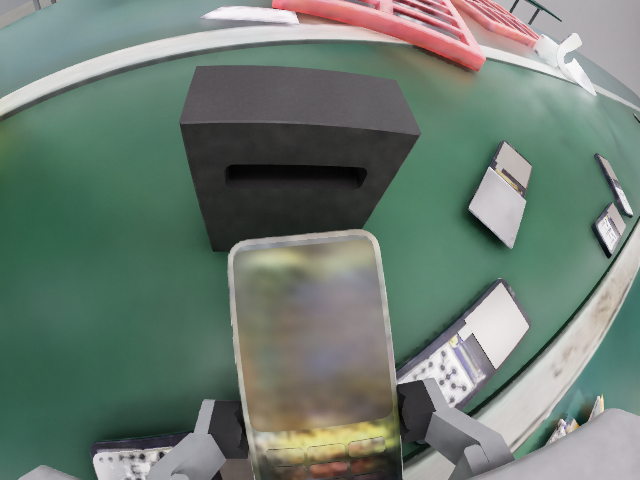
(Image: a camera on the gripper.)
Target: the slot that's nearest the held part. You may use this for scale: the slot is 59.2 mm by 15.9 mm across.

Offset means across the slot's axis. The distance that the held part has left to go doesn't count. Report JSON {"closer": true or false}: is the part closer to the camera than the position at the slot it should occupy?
{"closer": false}
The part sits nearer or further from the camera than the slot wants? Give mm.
Further, 2.5 mm.
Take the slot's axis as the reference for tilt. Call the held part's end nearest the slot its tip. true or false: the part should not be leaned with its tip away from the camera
false
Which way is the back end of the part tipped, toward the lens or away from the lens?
Away from the lens
